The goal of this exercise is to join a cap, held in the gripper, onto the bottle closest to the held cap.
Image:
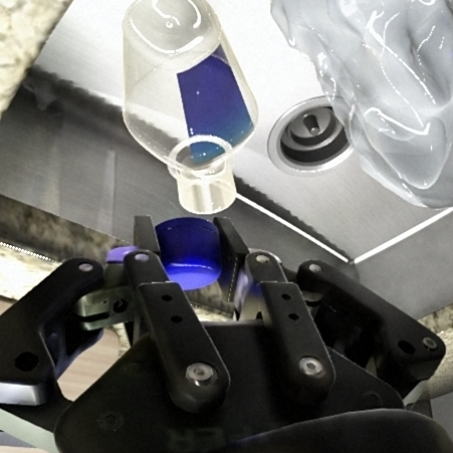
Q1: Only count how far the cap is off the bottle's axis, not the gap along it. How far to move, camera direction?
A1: 5 mm toward the camera.
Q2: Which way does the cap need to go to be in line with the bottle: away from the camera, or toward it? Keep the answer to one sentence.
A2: It needs to go toward the camera.
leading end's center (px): (183, 235)
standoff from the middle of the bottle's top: 15 mm
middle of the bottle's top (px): (207, 196)
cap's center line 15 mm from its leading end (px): (186, 267)
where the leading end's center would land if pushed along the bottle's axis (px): (180, 207)
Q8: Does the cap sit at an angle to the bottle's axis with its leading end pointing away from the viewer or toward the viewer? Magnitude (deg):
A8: toward, 4°
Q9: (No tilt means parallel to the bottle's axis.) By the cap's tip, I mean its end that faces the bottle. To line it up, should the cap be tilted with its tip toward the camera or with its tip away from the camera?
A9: Tilt it 4° with its tip away from the camera.
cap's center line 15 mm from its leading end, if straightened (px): (186, 266)
